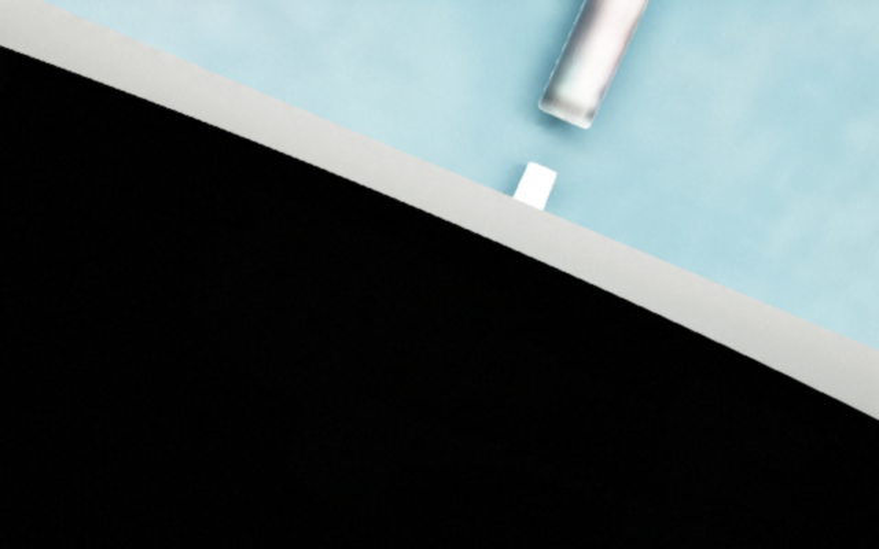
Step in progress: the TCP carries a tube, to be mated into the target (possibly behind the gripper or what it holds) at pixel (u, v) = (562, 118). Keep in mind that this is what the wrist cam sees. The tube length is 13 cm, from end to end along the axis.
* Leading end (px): [543, 167]
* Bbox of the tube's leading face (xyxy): [529, 161, 557, 173]
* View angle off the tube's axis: 86°
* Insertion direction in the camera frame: [0.39, -0.89, -0.24]
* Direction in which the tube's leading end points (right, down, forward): [0.38, -0.92, -0.09]
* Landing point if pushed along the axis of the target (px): [565, 119]
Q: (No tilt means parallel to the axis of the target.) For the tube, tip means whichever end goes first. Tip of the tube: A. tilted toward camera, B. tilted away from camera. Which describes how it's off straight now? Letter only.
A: B
